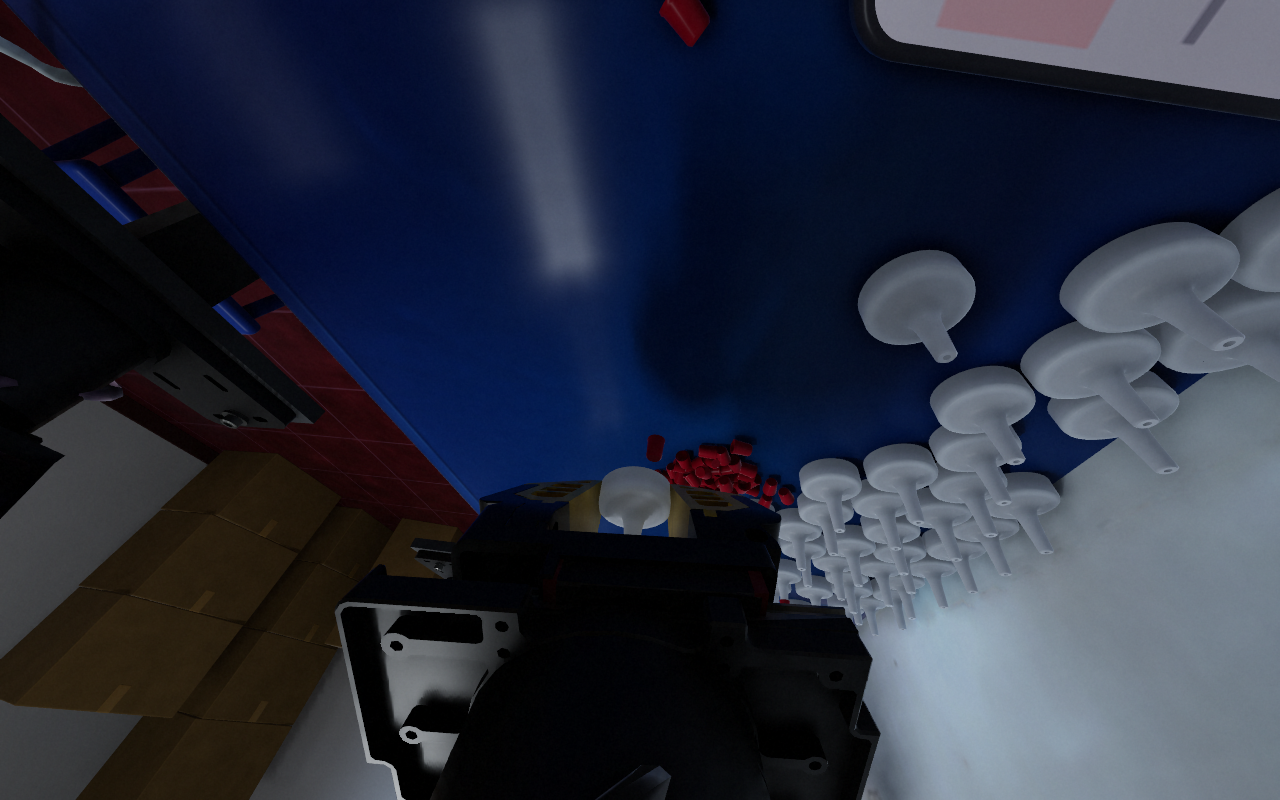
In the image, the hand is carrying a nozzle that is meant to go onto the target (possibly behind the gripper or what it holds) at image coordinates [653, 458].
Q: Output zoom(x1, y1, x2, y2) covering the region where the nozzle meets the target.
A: zoom(580, 420, 700, 540)
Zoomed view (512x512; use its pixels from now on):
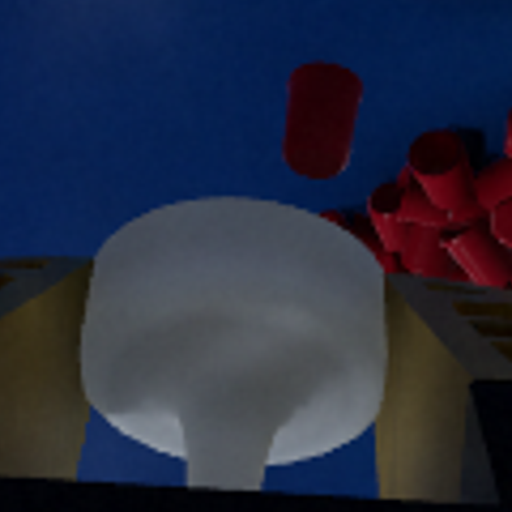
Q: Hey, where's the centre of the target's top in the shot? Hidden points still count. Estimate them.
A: (313, 164)
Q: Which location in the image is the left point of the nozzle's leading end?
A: (88, 278)
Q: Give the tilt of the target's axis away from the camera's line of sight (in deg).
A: 57°
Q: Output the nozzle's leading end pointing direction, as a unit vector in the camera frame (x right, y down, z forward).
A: [0.06, -0.65, 0.76]
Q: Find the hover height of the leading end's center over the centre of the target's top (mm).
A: 11 mm
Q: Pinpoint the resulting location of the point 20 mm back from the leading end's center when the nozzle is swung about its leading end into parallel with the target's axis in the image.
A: (206, 476)
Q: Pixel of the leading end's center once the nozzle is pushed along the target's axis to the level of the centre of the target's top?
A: (256, 202)
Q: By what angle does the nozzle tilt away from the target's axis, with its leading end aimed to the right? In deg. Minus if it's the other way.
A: -5
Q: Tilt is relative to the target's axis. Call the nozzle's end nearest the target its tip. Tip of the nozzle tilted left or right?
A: Left
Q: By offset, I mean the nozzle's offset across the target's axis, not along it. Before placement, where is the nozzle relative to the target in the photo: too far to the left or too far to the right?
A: It's too far to the left.
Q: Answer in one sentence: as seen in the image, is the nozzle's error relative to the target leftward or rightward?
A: Its error is leftward.
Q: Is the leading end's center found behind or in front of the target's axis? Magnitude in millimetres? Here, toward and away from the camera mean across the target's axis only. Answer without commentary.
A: behind, 10 mm
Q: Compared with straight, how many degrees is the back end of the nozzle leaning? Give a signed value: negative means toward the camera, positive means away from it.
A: -8°
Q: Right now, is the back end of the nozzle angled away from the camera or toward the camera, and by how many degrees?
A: Toward the camera, 8 degrees
